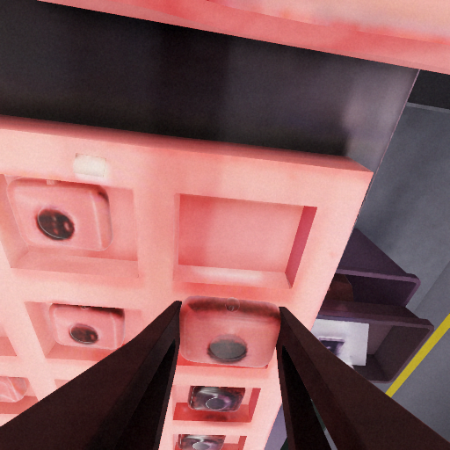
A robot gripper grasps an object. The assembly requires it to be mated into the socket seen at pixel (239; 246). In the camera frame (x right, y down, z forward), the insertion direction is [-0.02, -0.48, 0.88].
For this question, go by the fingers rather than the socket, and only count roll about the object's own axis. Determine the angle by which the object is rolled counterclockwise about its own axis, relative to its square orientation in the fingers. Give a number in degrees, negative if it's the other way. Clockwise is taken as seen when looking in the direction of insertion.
-3

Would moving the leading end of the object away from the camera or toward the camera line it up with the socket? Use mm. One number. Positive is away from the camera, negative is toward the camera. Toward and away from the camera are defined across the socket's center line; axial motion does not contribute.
-25.5

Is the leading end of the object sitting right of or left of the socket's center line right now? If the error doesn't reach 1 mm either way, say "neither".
left

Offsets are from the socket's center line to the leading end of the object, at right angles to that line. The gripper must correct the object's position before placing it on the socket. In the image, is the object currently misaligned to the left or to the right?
To the left

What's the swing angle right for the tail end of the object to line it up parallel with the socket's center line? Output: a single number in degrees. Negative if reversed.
3

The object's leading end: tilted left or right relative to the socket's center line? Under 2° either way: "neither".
right

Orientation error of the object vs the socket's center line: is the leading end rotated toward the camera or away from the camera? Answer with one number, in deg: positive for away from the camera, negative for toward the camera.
0

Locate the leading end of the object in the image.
(228, 325)

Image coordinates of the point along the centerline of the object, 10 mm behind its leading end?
(227, 345)

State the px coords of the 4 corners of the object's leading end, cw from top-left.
(181, 291), (283, 301), (268, 353), (181, 345)

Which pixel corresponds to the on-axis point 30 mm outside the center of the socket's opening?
(245, 292)

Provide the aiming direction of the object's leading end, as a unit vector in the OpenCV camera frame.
[0.04, -0.49, 0.87]

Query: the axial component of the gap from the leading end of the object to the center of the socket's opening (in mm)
22.6 mm

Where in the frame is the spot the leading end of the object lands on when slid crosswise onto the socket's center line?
(243, 278)

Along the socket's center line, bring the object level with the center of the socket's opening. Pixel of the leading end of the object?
(227, 288)

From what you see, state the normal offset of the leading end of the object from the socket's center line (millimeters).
26.7 mm
